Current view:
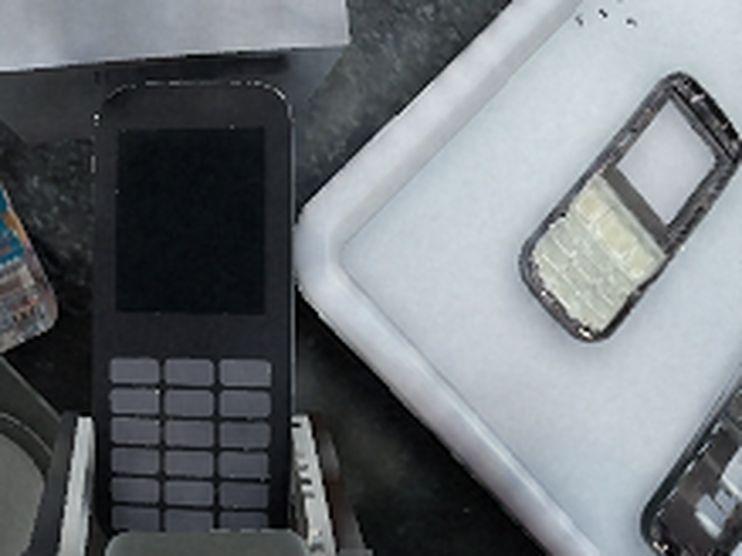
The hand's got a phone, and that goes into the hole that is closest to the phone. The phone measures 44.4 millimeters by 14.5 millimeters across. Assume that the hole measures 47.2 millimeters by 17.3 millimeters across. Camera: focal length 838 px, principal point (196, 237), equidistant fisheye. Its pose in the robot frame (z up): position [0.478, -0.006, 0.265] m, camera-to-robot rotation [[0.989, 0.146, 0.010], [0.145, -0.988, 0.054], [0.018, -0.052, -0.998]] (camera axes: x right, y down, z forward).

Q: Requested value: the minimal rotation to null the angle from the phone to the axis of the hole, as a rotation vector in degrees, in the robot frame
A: [0, 0, 5]
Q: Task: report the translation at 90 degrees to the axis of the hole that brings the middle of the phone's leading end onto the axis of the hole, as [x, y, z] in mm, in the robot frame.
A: [0.6, 0.1, -3.6]
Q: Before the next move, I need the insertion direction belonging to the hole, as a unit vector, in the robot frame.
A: [-0.22, 0.97, 0.00]
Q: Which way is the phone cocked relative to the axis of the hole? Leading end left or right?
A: right
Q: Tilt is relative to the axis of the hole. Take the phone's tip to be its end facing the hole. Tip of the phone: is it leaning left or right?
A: Right.
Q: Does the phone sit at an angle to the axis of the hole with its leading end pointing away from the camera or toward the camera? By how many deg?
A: 0°
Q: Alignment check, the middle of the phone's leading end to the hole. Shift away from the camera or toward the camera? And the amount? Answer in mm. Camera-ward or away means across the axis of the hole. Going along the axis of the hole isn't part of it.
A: Unclear from this view: somewhere between 4 mm toward and 10 mm away. I'd look again from closer, or from another side.
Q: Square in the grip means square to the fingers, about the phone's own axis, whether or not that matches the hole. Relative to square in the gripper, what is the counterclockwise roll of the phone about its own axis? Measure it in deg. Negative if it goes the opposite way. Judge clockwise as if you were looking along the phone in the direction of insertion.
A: 9
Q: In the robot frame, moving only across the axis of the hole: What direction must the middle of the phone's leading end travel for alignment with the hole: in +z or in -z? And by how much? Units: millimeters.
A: Hard to tell from this view: somewhere between 11 mm -z and 3 mm +z. I'd look again from closer, or from another side.
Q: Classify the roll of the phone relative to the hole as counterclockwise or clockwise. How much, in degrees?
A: 8° counterclockwise
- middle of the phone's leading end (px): (195, 87)
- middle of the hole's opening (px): (195, 70)
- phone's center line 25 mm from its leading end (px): (194, 198)
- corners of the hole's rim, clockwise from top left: (90, 69), (301, 54), (291, 72), (98, 87)
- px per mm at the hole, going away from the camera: 1.1
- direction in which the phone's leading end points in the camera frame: [0.01, -1.00, 0.05]
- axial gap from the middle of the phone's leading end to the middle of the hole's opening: 5 mm
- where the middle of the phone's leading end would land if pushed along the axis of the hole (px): (193, 66)
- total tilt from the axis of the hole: 5°
